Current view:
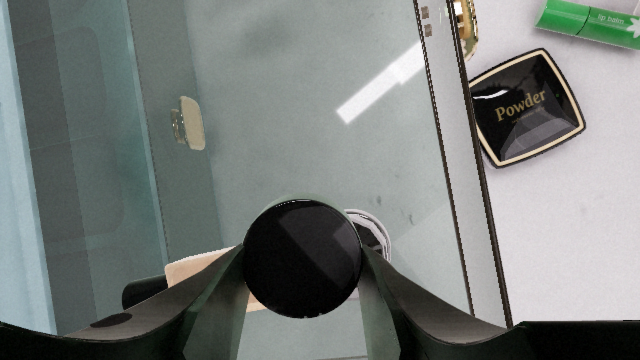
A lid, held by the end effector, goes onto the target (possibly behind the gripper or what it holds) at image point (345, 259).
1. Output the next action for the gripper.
Tilt the lid's tail end 11° left and 5° toward the top of the picture, pivoting on its leading end. Shift the lid 14.9 mm right and 9.3 mm toward the bottom of the picture. Then slide it straight on.
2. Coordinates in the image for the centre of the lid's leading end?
(303, 246)
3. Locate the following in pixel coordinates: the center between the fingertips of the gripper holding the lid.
(302, 238)
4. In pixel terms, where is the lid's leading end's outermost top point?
(303, 192)
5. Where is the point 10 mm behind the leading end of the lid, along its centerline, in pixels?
(302, 253)
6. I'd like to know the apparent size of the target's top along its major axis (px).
86
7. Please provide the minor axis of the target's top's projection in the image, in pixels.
82
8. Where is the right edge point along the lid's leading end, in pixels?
(358, 245)
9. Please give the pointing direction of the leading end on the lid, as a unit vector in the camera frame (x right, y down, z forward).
[-0.01, -0.10, 1.00]
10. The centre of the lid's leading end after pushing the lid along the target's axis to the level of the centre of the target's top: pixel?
(313, 238)
